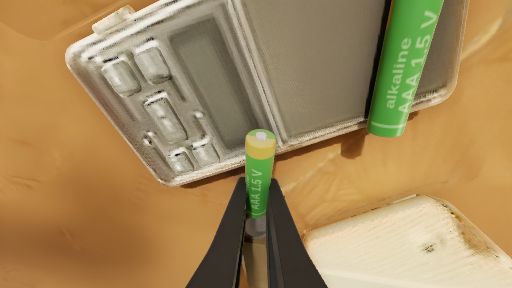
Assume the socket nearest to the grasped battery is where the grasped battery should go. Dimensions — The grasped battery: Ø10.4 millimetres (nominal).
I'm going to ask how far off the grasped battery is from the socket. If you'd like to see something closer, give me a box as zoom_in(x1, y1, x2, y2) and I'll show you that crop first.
zoom_in(190, 110, 330, 250)
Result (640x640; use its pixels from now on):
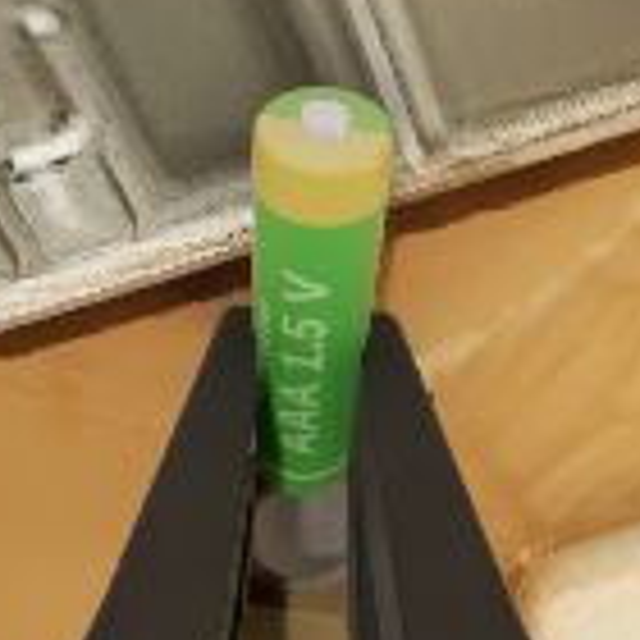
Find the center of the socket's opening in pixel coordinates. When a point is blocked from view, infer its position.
x=305, y=528
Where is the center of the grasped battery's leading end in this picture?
x=301, y=451
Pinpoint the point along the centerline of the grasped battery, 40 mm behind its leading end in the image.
x=322, y=160
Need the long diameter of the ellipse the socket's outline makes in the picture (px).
111 px
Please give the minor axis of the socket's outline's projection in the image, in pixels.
95 px
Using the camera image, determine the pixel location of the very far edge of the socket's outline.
x=301, y=483
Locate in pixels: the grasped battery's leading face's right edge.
x=351, y=448
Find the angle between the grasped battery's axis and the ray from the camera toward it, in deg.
31.3°
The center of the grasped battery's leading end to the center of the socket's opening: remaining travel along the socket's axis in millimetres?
7.6 mm
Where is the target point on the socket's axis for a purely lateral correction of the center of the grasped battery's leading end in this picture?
x=300, y=479
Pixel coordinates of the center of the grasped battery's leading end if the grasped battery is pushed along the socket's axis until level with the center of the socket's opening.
x=306, y=500
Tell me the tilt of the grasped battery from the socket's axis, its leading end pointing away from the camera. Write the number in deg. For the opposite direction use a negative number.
11.2
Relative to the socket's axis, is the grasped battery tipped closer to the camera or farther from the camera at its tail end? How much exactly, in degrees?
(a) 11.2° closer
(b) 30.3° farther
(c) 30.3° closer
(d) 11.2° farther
a
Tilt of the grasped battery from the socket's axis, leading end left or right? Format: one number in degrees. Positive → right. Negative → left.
-5.0
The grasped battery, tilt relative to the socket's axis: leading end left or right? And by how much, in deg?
left, 5.0°
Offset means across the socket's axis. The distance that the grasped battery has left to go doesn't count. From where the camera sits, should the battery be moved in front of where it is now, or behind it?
in front
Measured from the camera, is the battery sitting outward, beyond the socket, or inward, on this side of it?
Outward
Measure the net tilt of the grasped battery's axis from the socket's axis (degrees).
12.3°
